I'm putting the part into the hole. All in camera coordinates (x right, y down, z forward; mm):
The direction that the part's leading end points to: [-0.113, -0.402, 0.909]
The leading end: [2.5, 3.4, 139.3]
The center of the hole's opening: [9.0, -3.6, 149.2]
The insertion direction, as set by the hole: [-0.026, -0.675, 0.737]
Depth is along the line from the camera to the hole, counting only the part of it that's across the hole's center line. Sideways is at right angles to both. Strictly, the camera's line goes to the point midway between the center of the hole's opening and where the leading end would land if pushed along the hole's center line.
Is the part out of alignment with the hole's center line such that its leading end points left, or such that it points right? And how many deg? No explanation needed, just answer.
7 deg left
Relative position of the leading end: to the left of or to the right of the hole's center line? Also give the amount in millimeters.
6.6 mm left
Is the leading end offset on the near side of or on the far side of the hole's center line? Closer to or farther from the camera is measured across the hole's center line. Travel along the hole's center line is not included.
Near side
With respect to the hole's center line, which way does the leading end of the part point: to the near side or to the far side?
Far side
